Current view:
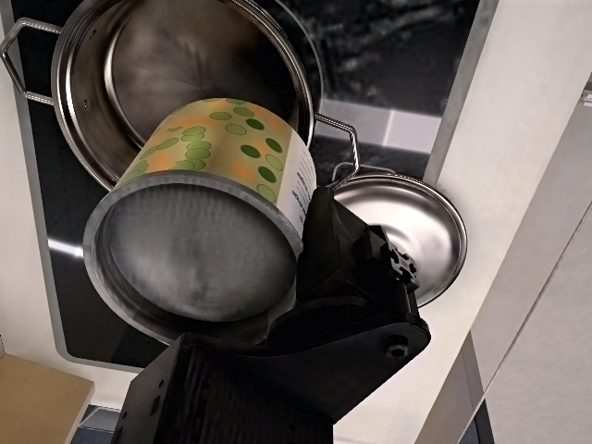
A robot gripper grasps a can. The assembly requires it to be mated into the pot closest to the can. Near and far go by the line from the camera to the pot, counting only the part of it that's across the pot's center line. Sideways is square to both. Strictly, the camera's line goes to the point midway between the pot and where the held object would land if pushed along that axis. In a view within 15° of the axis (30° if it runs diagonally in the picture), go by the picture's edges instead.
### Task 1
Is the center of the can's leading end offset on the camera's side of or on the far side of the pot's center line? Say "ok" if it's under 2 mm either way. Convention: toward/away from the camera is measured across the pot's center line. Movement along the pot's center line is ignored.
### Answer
Far side

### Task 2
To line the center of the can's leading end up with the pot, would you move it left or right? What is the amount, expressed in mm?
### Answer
Left, 26 mm
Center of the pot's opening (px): x=182, y=117
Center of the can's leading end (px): x=230, y=180
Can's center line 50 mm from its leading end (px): x=199, y=263
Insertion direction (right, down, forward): [0.08, -0.56, 0.82]
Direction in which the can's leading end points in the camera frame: [0.08, -0.57, 0.82]
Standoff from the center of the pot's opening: 11 mm
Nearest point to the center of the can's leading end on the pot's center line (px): x=174, y=128
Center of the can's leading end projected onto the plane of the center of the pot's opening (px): x=235, y=166
